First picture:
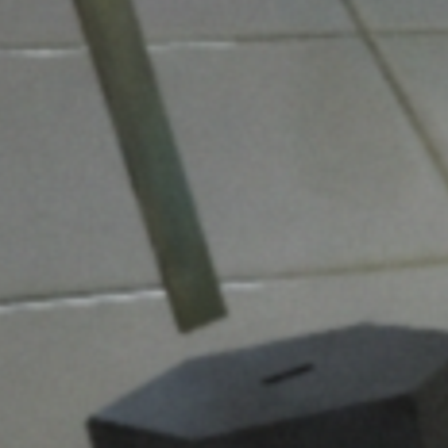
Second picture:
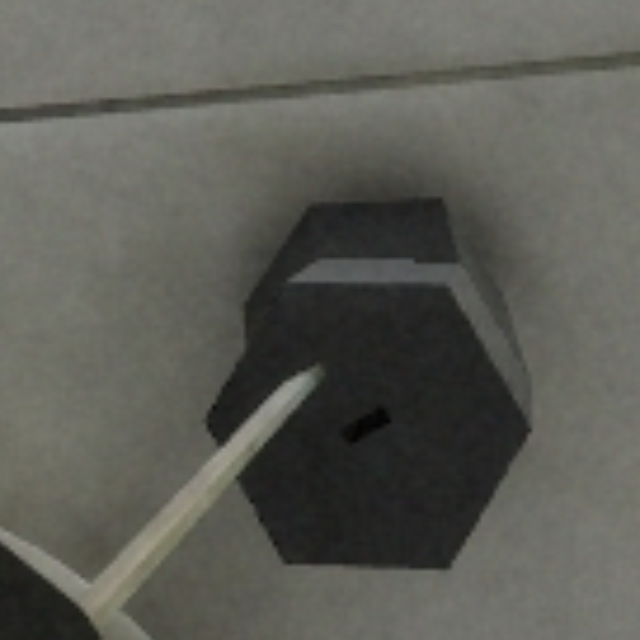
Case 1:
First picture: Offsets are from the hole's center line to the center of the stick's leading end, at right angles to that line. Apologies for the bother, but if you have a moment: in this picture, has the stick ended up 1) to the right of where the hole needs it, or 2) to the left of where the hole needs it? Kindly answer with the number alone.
2
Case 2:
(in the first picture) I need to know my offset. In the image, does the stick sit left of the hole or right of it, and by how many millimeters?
Left of it, 6.3 mm
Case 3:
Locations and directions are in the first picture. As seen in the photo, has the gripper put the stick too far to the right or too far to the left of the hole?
It has put it too far to the left.
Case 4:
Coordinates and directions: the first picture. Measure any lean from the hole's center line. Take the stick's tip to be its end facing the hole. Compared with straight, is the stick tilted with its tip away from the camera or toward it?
It's tilted with its tip away from the camera.
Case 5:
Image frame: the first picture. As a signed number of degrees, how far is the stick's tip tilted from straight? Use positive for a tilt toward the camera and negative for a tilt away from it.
-4°
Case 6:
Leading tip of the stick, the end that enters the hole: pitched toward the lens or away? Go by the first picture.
Away
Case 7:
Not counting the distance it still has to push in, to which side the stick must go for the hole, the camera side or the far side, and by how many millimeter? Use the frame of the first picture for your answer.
To the camera side, 5.5 mm.
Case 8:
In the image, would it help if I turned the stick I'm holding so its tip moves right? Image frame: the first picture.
No
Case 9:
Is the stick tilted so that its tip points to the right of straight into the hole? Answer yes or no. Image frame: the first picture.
yes
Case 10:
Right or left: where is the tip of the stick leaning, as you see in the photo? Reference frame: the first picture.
right
